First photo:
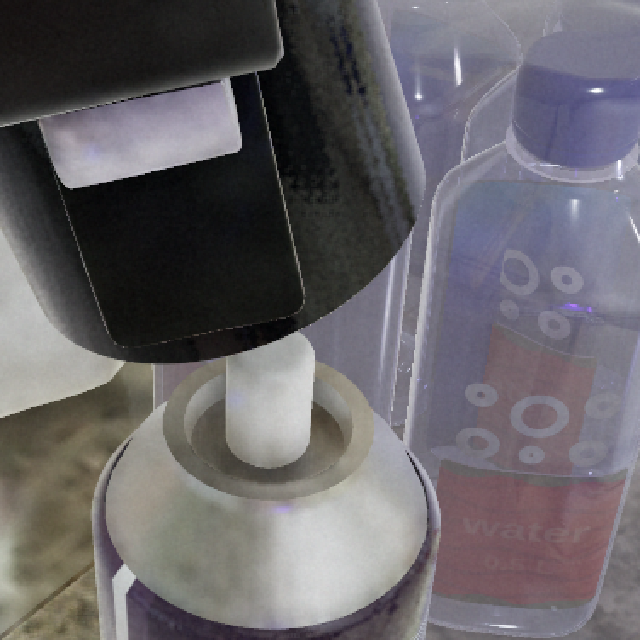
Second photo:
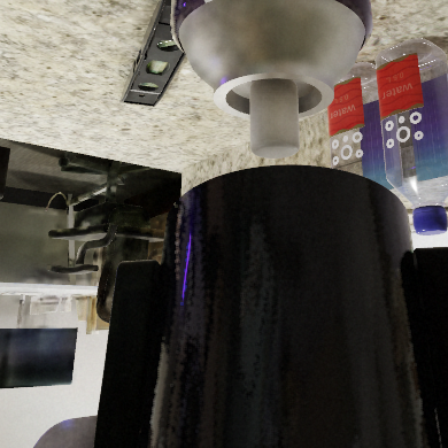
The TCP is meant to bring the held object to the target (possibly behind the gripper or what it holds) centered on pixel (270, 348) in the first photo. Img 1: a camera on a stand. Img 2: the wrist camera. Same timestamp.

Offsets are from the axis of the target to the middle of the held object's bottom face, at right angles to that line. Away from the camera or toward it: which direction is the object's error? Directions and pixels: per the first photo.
Away from the camera.
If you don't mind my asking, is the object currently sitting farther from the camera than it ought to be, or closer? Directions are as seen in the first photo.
farther
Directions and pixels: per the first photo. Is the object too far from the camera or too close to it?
Too far from the camera, by 2.3 mm.
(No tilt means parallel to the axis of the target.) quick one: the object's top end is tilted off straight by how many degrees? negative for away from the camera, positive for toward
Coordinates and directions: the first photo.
+2°
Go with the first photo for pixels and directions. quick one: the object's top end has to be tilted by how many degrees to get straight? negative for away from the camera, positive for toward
-2°
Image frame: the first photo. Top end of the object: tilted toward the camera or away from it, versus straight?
Toward
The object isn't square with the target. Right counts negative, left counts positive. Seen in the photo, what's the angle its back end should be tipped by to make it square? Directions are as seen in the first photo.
-18°
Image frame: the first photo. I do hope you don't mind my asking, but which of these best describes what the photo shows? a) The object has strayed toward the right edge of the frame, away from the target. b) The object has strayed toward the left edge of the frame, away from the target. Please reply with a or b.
b
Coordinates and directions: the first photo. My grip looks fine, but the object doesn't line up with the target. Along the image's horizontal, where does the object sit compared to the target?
To the left of it.
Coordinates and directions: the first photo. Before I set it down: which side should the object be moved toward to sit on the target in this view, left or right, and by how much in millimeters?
Right, 6.6 millimeters
